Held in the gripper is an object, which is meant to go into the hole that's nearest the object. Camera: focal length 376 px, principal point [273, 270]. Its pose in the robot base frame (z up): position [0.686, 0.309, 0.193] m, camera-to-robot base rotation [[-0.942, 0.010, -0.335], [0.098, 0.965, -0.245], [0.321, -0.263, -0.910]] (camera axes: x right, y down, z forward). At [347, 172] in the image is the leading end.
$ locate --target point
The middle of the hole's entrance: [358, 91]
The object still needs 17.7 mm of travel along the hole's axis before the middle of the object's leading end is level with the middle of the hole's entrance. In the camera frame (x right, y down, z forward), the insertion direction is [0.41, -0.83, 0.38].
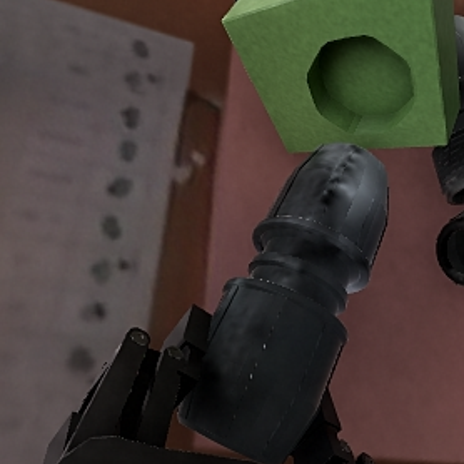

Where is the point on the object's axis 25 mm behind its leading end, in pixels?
[327, 218]
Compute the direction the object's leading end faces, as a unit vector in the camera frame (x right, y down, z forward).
[0.40, -0.83, 0.39]
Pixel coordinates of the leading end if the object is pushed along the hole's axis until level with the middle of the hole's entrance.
[361, 143]
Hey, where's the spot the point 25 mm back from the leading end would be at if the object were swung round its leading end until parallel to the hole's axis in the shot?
[327, 218]
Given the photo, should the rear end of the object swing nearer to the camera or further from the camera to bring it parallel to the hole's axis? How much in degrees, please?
0°
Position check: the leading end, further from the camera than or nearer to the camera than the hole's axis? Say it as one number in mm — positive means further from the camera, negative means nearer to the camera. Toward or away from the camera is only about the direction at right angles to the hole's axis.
23.4
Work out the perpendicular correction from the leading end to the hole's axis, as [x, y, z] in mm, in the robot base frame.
[12.8, -7.8, 20.8]
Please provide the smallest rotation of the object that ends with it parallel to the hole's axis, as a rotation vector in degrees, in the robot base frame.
[0, 0, 0]
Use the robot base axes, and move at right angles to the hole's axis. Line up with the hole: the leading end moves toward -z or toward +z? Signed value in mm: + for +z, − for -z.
20.8
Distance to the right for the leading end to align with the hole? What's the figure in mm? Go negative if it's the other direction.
-10.3
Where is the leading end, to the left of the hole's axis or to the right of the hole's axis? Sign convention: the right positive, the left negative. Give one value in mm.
10.3
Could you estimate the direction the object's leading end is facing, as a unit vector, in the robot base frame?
[-0.52, -0.85, -0.01]
